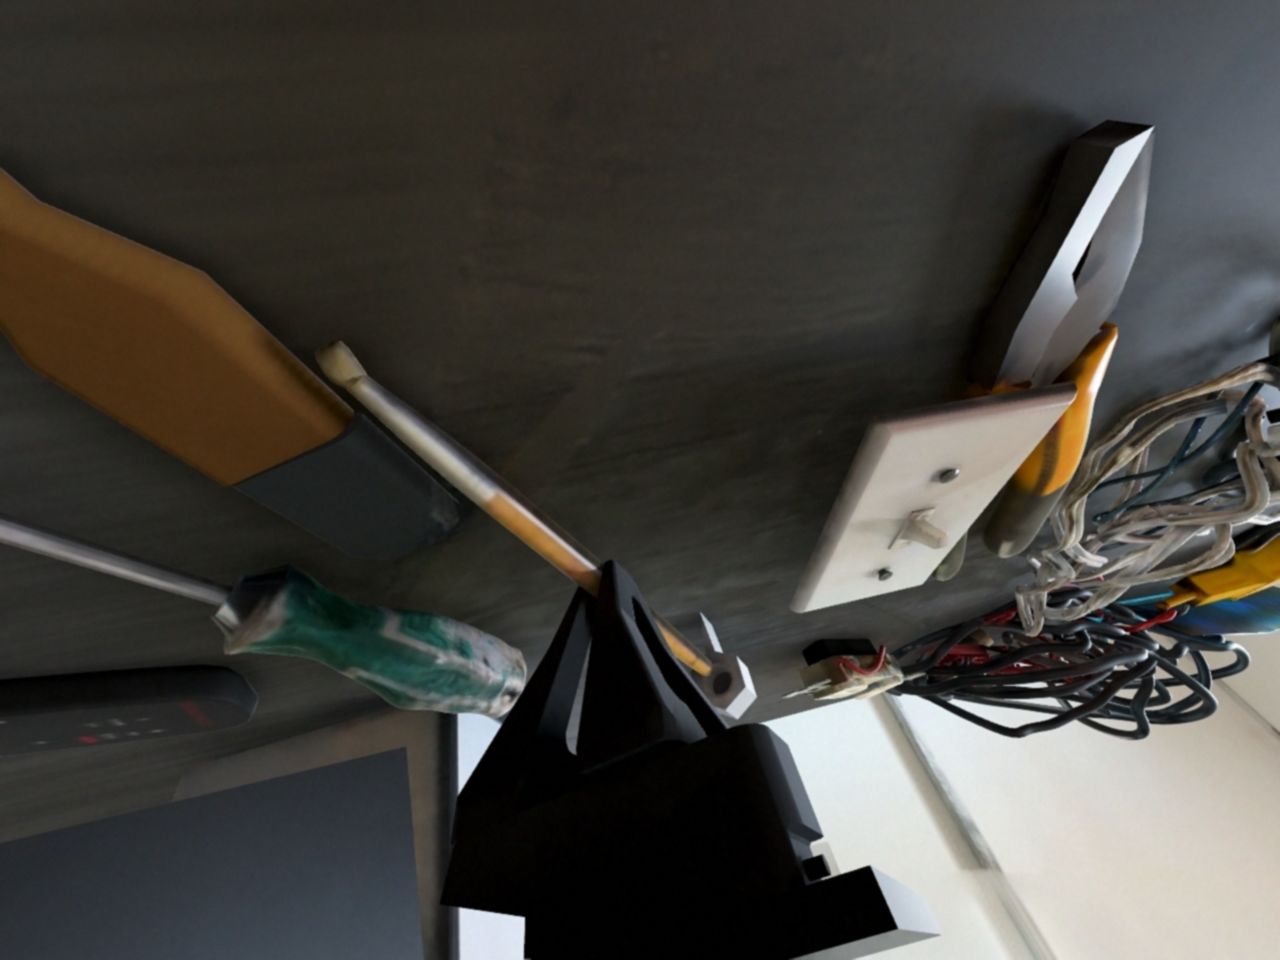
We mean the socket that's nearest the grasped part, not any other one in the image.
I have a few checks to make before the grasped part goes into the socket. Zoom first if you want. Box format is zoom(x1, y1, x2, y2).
zoom(680, 620, 780, 720)
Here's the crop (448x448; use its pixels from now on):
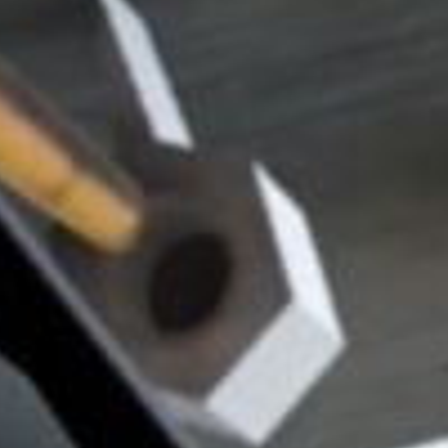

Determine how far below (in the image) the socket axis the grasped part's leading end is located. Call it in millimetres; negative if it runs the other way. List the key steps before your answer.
Leading end at (122, 220), socket at (166, 262)
Gap along the axis ≈ 1.9 mm
Pushed straight in, it lands at (127, 225)
Its miss has a component of 41.9 px up in the image
Scale that way ≈ 9.64 px/mm
Offset = 41.9 / 9.64 = 4.3 mm
Answer: -4.3

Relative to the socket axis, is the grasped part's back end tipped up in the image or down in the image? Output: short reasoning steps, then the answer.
Leading end at (122, 220)
20 mm back along its center line: (46, 157)
If it were straight, that would be at (63, 169)
The difference has a component of 14.2 px up in the image
At about 9.97 px/mm, that's 14.2 / 9.97 = 1.4 mm
Its back end leans asin(1.4 / 20) = 4° that way, so its leading end points down in the image
Answer: up

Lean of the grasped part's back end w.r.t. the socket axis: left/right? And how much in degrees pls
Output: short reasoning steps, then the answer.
Leading end at (122, 220)
20 mm back along its center line: (46, 157)
If it were straight, that would be at (63, 169)
The difference has a component of 17.2 px left
At about 9.2 px/mm, that's 17.2 / 9.2 = 1.9 mm
Its back end leans asin(1.9 / 20) = 5° that way, so its leading end points right
Answer: left, 5°
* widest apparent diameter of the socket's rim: 142 px
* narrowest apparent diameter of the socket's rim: 127 px
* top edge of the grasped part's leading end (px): (120, 186)
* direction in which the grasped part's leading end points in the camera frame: [0.50, 0.60, 0.62]
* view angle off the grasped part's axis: 29°
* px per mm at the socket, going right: 8.9
